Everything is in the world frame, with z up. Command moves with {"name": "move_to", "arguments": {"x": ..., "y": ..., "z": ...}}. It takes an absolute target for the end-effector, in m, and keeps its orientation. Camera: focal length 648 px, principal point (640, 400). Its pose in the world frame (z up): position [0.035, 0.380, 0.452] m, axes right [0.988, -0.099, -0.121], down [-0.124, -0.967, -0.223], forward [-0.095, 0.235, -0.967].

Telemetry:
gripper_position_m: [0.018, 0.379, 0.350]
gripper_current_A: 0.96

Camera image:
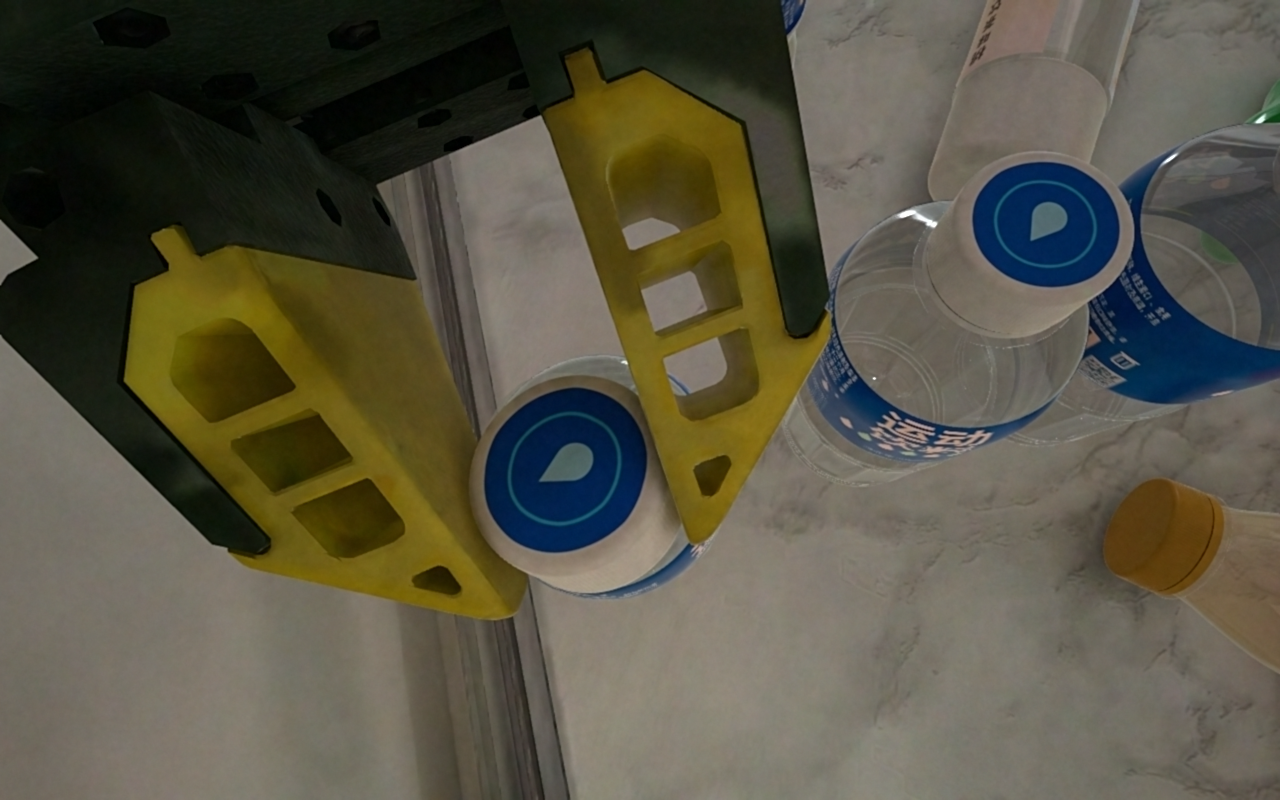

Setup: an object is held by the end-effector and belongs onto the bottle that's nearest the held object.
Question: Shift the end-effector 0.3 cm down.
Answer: {"name": "move_to", "arguments": {"x": 0.018, "y": 0.379, "z": 0.347}}

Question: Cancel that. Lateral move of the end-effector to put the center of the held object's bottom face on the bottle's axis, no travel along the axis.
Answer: {"name": "move_to", "arguments": {"x": 0.010, "y": 0.391, "z": 0.350}}
